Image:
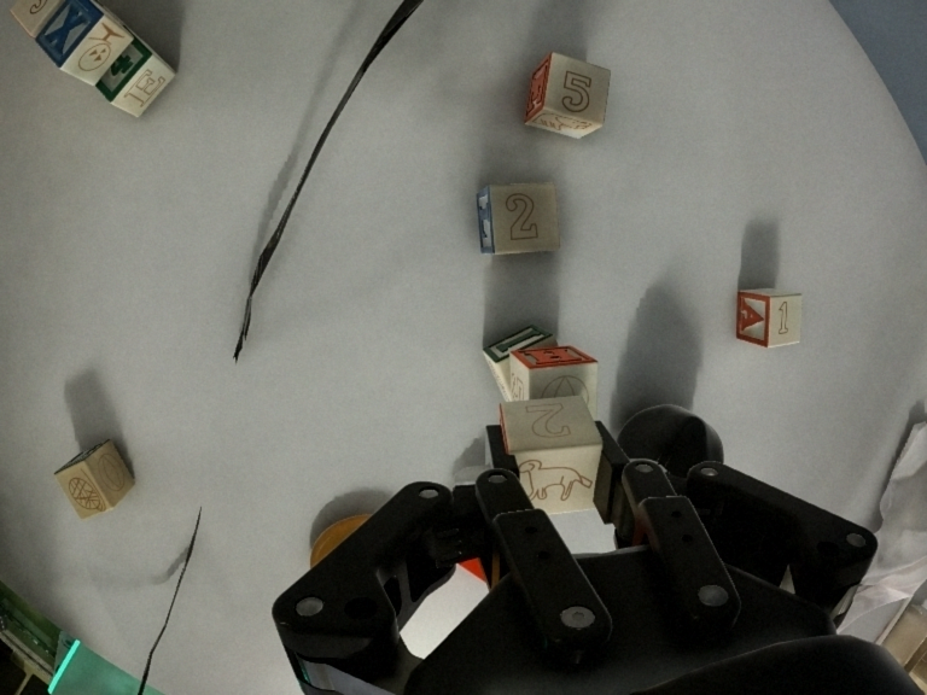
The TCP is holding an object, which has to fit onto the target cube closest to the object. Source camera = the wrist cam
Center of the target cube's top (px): (564, 401)
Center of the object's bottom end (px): (540, 431)
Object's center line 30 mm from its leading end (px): (555, 482)
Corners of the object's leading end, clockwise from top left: (498, 400), (582, 393), (578, 458), (500, 465)
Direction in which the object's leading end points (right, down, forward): [-0.02, -0.40, 0.91]
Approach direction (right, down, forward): [-0.16, -0.20, 0.97]
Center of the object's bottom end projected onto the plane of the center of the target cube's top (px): (533, 423)
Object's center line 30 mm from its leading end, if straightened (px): (569, 465)

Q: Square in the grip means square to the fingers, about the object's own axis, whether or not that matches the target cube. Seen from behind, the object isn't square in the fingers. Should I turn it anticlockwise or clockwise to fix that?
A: clockwise

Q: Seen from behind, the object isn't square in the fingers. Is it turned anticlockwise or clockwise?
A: anticlockwise

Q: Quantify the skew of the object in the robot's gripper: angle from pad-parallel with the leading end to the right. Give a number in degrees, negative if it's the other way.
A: 0.2

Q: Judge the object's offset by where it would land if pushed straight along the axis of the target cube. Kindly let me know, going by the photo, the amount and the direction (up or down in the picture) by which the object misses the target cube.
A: Down, 8.0 mm

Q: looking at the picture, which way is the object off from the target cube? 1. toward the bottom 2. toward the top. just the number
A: 1

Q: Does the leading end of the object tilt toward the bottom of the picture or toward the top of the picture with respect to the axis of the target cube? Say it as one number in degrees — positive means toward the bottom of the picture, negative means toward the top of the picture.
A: -11.8

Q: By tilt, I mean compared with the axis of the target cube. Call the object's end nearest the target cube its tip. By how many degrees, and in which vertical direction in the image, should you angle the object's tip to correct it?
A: 11.8° down

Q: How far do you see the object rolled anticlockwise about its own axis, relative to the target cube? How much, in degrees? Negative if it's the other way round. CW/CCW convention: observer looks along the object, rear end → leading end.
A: 1.9

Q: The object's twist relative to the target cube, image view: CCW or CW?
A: CCW

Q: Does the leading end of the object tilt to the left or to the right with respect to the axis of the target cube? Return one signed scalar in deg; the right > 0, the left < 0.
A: 7.6

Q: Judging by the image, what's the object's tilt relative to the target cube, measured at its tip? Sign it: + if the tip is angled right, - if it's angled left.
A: 7.6°
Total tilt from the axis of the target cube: 14.1°
